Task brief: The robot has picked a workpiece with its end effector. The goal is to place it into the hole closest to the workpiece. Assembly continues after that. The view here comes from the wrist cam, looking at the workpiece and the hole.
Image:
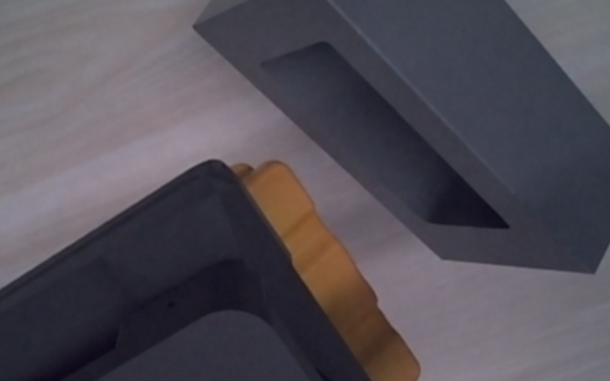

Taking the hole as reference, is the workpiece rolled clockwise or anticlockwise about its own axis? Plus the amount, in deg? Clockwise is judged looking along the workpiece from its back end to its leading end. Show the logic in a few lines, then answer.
Across its leading end, its midline runs from (261, 158) to (395, 359)
Matched to the hole, that would run from (262, 158) to (394, 358)
So it's rolled about 1° anticlockwise
So: anticlockwise, 1 degree

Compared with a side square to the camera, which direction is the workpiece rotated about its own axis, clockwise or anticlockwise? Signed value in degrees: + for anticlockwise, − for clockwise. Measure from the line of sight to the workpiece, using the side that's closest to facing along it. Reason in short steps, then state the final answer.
Across its leading end, its midline runs from (261, 158) to (395, 359)
Square to the camera, that would run from (242, 169) to (424, 361)
So it's rolled about 25° clockwise
So: -25

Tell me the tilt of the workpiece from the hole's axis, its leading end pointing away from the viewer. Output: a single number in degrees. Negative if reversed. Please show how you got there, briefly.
Leading end at (331, 263)
10 mm back along its center line: (305, 288)
If it were straight, that would be at (312, 295)
The difference has a component of 0.8 px toward the viewer
At about 0.9 px/mm, that's 0.8 / 0.9 = 0.9 mm
Its back end leans asin(0.9 / 10) = 5° that way, so its leading end points away from the viewer
So: 5

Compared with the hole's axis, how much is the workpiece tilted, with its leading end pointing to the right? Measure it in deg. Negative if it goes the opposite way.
15

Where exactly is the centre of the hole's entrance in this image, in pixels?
(384, 145)

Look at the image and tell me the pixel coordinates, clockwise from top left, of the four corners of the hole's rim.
(255, 62), (326, 40), (513, 229), (427, 226)

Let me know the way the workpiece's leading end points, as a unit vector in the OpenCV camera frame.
[0.73, -0.62, 0.29]

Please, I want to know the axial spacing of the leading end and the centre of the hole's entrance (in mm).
36.3 mm

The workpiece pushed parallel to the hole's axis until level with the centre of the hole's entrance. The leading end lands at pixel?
(397, 153)
